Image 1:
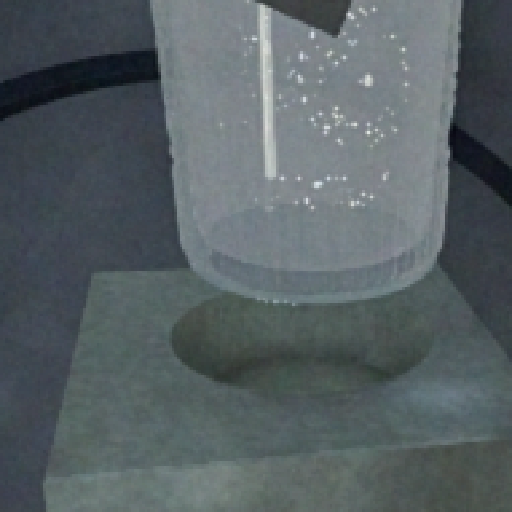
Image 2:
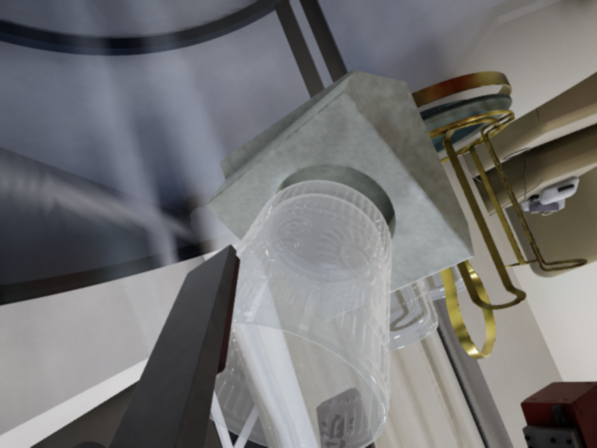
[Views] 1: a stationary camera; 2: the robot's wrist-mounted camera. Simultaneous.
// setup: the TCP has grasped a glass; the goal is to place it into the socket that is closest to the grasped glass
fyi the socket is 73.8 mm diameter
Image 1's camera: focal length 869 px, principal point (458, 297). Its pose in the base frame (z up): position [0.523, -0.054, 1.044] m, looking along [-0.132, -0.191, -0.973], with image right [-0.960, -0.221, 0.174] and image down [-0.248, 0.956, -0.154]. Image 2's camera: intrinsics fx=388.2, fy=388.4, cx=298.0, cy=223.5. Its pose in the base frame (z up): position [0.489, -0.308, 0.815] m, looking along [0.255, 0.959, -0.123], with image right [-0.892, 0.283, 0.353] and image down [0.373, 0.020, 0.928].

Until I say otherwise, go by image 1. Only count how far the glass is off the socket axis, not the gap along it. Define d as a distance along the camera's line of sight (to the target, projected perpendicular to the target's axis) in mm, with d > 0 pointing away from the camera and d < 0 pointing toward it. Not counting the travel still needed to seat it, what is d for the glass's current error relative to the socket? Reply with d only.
4

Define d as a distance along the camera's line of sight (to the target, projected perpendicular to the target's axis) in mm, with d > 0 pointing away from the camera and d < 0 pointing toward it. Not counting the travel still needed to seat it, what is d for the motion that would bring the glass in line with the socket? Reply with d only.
-4

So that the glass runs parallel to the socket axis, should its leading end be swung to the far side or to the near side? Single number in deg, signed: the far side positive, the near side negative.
-1

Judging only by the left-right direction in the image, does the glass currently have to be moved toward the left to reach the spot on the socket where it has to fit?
Yes

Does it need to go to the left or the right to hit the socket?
left
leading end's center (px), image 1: (314, 257)
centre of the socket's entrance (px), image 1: (305, 331)
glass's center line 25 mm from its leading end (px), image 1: (313, 171)
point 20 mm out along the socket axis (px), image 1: (305, 265)
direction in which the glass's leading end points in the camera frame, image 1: [-0.06, 0.92, 0.39]
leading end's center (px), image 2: (324, 234)
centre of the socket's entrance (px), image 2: (331, 220)
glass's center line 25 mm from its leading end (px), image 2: (314, 264)
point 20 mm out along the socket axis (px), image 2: (325, 240)
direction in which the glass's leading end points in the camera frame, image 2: [0.24, -0.56, 0.79]
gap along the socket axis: 21 mm
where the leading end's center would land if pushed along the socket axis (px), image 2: (331, 214)
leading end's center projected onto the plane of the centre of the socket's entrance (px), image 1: (314, 325)

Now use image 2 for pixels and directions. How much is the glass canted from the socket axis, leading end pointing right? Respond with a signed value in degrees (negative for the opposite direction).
0
